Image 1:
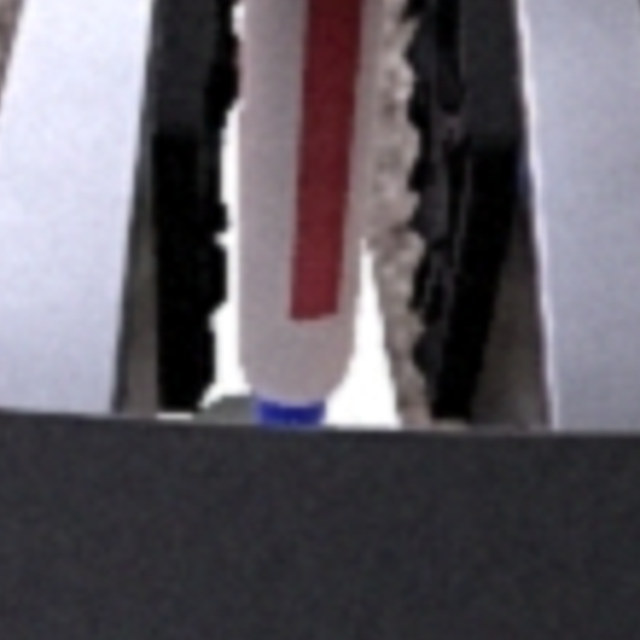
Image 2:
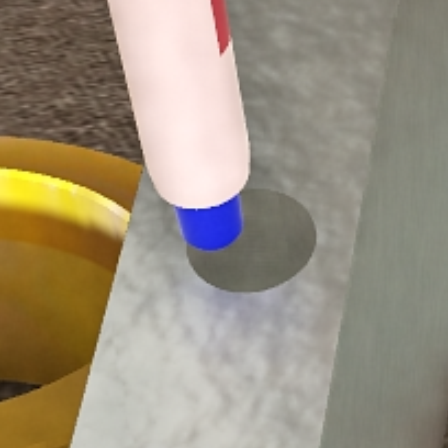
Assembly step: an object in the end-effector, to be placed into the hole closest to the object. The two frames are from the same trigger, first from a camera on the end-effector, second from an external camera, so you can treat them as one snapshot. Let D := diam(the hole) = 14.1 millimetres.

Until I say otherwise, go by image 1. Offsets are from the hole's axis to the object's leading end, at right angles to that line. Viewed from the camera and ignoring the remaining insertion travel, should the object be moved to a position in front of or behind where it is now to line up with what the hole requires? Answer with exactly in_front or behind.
in_front
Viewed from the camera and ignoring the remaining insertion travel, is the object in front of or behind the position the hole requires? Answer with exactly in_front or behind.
behind
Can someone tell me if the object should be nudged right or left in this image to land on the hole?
It should be nudged left.
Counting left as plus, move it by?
3.4 mm
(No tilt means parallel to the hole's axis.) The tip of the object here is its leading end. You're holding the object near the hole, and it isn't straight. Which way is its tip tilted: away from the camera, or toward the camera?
away
